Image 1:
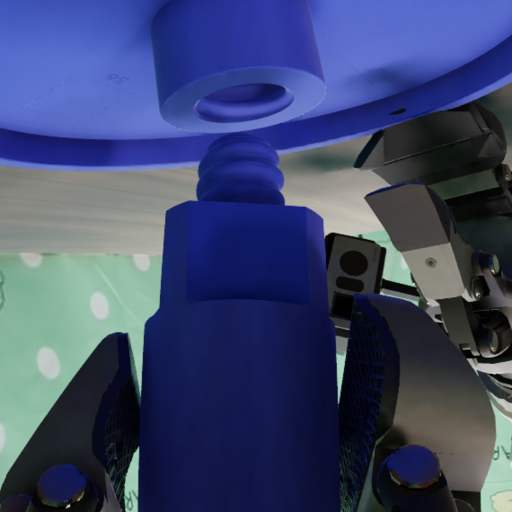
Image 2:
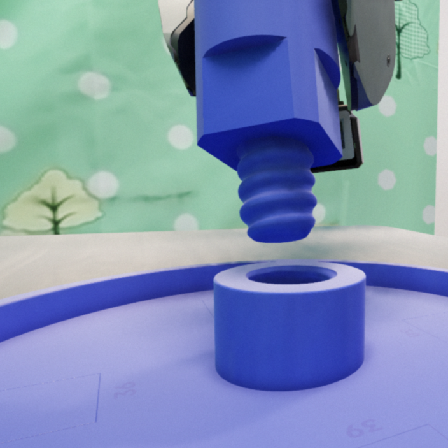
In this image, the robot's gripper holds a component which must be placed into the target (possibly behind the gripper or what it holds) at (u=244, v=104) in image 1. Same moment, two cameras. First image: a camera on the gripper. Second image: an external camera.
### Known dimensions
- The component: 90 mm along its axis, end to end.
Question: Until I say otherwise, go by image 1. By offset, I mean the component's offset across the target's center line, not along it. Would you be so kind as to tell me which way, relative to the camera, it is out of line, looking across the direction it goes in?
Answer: Away from the camera
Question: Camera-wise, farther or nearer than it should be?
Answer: Farther
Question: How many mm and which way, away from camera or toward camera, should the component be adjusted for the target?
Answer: 3 mm toward the camera.
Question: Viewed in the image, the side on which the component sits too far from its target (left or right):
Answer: Left
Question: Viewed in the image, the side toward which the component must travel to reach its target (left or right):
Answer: Right
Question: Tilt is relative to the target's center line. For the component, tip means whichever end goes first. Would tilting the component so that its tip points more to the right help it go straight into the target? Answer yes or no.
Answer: no
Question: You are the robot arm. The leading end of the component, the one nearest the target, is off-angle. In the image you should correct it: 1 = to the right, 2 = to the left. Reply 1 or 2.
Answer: 2
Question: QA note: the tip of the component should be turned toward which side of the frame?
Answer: Left
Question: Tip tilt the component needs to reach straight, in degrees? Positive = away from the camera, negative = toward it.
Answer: -18.5°
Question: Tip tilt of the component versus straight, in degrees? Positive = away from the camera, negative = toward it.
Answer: +18.5°
